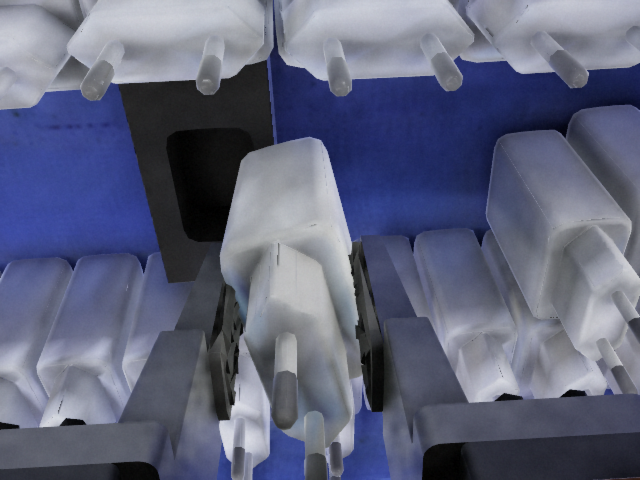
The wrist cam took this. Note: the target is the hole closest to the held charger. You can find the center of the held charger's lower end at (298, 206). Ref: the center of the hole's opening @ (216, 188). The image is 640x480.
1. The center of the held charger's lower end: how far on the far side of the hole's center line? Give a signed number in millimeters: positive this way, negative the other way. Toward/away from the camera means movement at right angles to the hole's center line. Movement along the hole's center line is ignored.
-3.4
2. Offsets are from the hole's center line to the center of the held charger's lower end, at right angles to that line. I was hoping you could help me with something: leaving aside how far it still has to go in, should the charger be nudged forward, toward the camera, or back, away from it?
back
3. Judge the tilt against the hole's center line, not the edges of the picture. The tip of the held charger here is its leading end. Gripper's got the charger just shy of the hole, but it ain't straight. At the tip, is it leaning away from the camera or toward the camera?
Away
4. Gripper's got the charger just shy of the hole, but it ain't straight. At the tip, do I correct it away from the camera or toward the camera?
Toward
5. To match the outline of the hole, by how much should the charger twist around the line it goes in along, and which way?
Clockwise, 12°.
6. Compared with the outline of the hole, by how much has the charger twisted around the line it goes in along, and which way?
Anticlockwise, 12°.
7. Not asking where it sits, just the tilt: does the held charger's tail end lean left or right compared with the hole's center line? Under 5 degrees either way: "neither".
neither
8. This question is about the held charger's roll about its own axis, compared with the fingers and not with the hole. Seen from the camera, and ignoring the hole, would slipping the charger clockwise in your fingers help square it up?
Yes
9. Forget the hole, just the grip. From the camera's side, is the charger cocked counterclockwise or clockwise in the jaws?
counterclockwise
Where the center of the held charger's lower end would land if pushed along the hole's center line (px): (296, 182)
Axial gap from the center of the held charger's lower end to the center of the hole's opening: 13.0 mm
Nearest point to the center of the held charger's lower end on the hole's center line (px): (213, 213)
